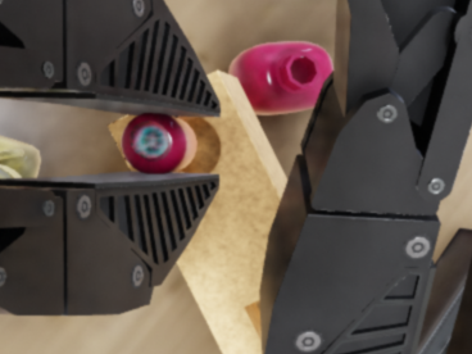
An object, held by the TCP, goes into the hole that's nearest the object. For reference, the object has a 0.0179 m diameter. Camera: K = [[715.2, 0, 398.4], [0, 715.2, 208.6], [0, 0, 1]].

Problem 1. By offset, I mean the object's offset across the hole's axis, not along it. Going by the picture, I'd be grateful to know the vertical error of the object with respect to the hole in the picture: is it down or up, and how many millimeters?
Up, 1 mm
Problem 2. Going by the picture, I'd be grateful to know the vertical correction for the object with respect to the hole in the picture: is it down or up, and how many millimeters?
Down, 1 mm
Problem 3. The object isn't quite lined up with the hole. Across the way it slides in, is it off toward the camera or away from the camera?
away
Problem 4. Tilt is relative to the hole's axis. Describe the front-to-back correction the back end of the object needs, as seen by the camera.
Leaning away from the camera
